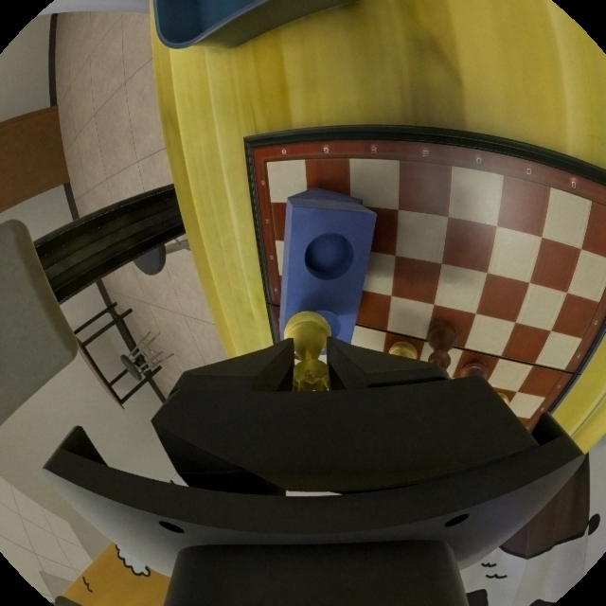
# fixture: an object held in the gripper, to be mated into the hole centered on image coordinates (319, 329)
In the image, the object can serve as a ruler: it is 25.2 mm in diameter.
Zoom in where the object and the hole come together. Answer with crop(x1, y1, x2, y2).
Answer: crop(180, 260, 370, 450)
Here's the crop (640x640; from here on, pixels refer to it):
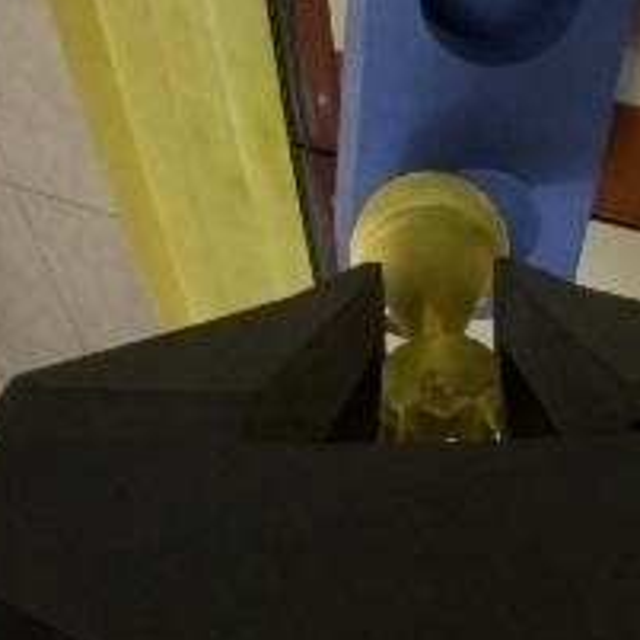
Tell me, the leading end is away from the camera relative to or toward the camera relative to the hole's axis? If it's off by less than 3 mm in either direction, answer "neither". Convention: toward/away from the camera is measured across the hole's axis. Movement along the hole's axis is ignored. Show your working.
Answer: Leading end at (427, 227), hole at (469, 232)
Gap along the axis ≈ 17.0 mm
Pushed straight in, it lands at (412, 173)
Its miss has a component of 73.5 px toward the camera
Scale that way ≈ 4.42 px/mm
Offset = 73.5 / 4.42 = 16.6 mm
Answer: Toward
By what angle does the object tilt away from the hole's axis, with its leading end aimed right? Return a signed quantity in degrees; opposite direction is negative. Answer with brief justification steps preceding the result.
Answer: Leading end at (427, 227)
30 mm back along its center line: (438, 359)
If it were straight, that would be at (459, 350)
The difference has a component of 22.5 px left
At about 7.19 px/mm, that's 22.5 / 7.19 = 3.1 mm
Its back end leans asin(3.1 / 30) = 6° that way, so its leading end points right
Answer: 6
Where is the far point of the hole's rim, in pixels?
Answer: (485, 286)
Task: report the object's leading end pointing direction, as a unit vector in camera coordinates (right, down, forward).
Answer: [-0.04, -0.54, 0.84]
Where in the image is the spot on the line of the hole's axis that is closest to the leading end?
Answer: (488, 288)
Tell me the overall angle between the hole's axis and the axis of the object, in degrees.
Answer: 6 degrees
